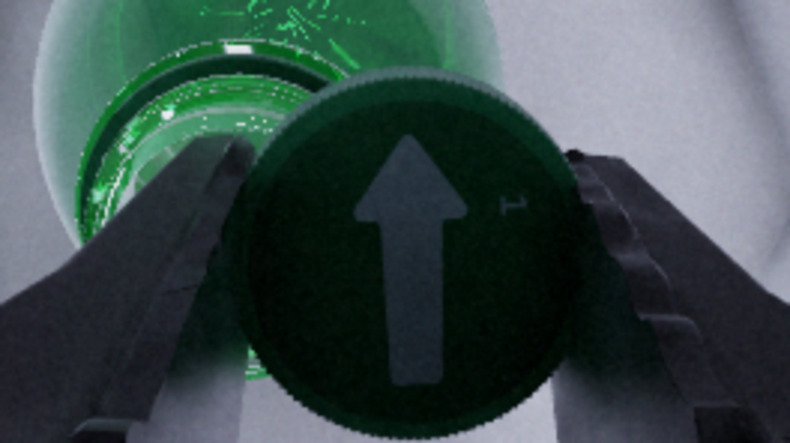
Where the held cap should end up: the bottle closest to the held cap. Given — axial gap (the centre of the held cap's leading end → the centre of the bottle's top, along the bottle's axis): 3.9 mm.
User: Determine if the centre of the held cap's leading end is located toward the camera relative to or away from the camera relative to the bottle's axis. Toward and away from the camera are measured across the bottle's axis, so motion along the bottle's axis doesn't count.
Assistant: toward
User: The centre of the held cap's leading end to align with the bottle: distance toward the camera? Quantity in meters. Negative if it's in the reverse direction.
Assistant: -0.0031
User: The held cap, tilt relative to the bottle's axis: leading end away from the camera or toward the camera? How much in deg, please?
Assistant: away, 6 degrees
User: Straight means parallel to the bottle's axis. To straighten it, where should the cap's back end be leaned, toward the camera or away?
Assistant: It should be leaned away from the camera.
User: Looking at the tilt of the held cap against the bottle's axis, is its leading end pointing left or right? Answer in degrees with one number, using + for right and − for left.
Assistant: 1
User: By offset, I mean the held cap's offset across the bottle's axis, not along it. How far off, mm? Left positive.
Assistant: -15.2 mm
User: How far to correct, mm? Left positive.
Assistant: 15.2 mm
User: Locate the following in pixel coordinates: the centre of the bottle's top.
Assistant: (233,250)
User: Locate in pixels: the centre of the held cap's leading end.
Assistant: (409,238)
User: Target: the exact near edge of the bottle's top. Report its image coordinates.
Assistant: (240,111)
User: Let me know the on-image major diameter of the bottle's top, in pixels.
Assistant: 283 px
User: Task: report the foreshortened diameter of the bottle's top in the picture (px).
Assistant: 268 px
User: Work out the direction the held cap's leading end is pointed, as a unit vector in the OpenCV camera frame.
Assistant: [-0.03, -0.11, 0.99]
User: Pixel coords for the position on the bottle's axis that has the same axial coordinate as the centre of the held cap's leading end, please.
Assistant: (230,262)
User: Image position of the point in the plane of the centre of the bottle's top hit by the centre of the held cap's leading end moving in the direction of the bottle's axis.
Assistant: (407,226)
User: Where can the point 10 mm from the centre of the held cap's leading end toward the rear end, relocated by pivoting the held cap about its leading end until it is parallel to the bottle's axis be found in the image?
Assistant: (413,271)
